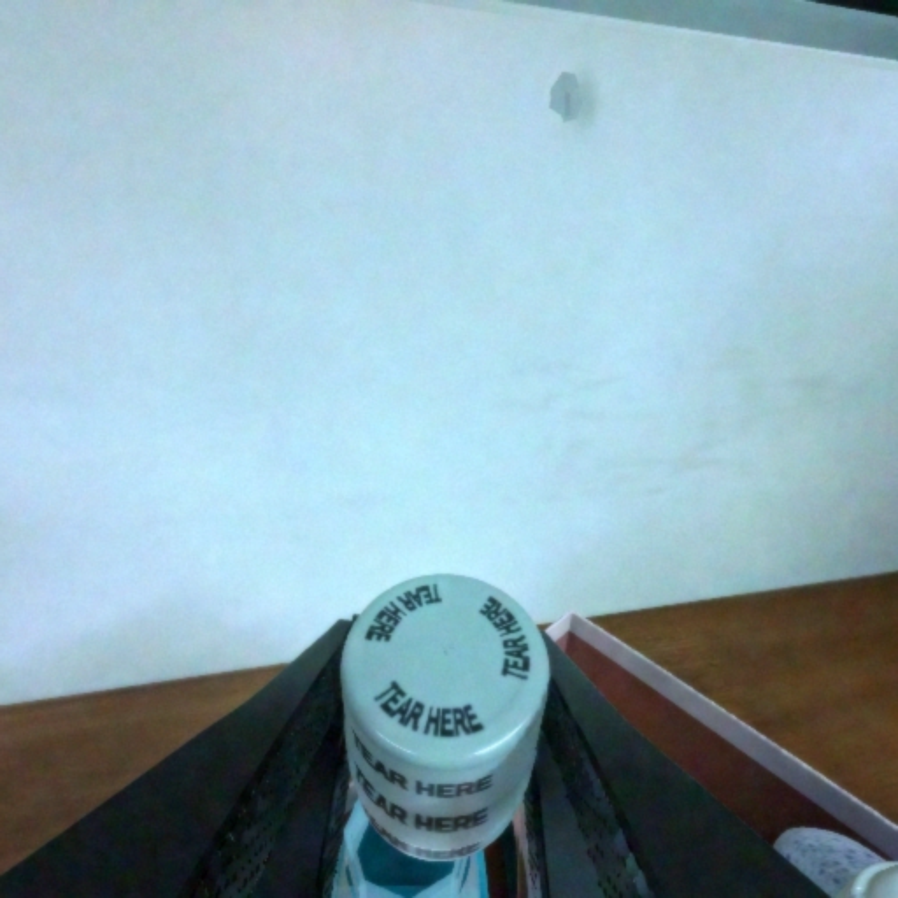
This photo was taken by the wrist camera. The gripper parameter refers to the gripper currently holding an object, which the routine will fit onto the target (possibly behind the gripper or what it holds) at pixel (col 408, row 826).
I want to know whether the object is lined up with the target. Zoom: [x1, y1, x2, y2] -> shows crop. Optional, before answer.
[200, 498, 600, 898]
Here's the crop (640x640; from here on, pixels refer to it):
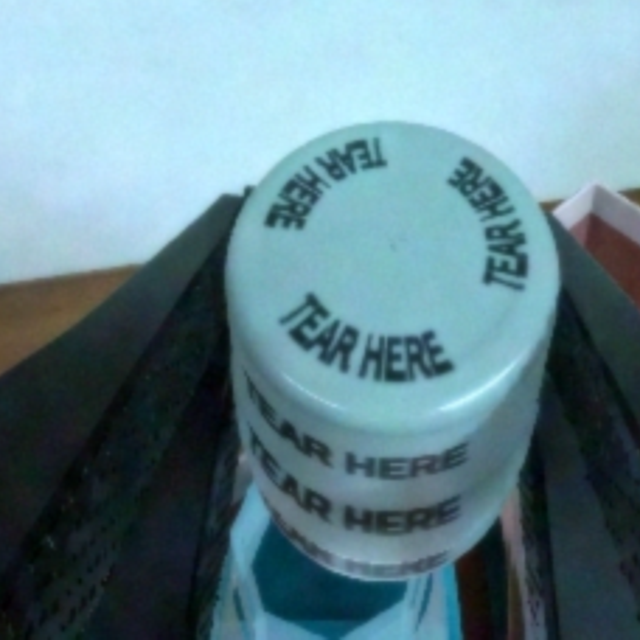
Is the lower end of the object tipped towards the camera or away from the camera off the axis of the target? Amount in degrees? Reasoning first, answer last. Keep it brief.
Lower end at (384, 410)
30 mm back along its center line: (393, 257)
If it were straight, that would be at (392, 220)
The difference has a component of 35.3 px towards the camera
At about 8.3 px/mm, that's 35.3 / 8.3 = 4.3 mm
Its top leans asin(4.3 / 30) = 8° that way, so its lower end points away from the camera
Final answer: Away, 8 deg
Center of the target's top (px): (334, 525)
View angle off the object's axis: 24 deg
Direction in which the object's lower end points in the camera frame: [-0.04, 0.84, 0.55]
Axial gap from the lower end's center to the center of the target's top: 24.2 mm
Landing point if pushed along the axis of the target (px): (379, 527)
